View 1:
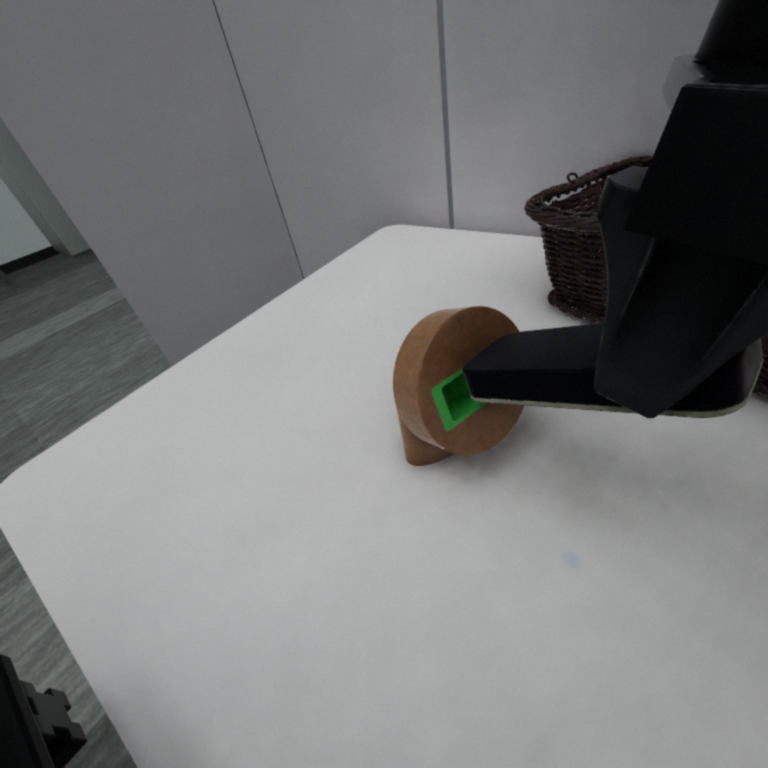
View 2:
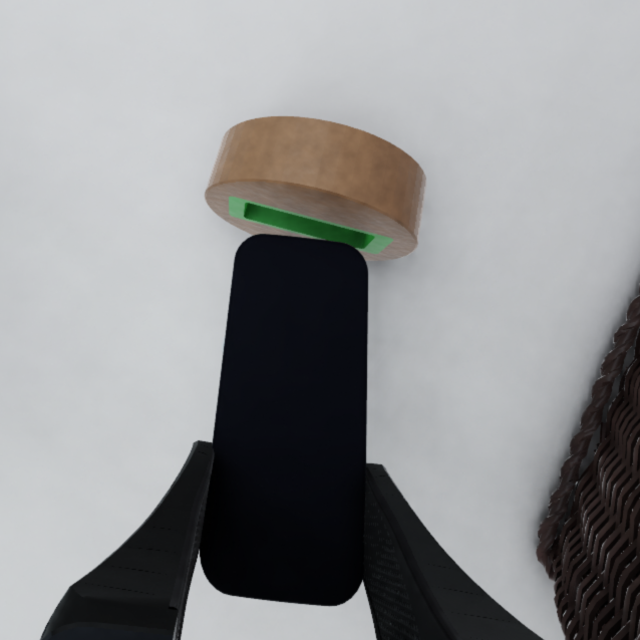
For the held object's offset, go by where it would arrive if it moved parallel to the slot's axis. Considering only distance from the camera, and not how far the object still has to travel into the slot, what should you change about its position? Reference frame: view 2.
Move it farther from the camera
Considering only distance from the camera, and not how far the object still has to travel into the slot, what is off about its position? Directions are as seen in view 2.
It is too close to the camera
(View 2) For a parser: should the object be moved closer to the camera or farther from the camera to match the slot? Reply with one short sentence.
It should be moved farther from the camera.
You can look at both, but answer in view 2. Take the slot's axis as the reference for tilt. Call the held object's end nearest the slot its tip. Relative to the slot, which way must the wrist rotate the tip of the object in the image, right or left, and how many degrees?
Right, 9 degrees
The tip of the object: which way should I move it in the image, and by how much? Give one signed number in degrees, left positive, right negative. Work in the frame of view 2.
-9°
